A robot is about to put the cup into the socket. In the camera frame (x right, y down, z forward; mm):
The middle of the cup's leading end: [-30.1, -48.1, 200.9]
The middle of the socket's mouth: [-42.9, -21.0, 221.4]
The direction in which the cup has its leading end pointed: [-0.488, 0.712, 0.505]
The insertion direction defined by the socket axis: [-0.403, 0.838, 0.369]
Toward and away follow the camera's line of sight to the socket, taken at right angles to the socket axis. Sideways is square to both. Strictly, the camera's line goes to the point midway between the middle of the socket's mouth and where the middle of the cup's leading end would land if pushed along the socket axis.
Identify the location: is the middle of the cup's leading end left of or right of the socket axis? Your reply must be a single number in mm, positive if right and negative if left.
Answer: -2.1
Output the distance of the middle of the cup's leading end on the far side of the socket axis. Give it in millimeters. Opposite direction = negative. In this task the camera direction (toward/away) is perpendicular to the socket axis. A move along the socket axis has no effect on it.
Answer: -7.8
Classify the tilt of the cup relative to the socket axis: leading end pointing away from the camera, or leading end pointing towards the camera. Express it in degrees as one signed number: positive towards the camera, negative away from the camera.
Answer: -10
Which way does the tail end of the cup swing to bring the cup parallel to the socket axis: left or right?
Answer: Left
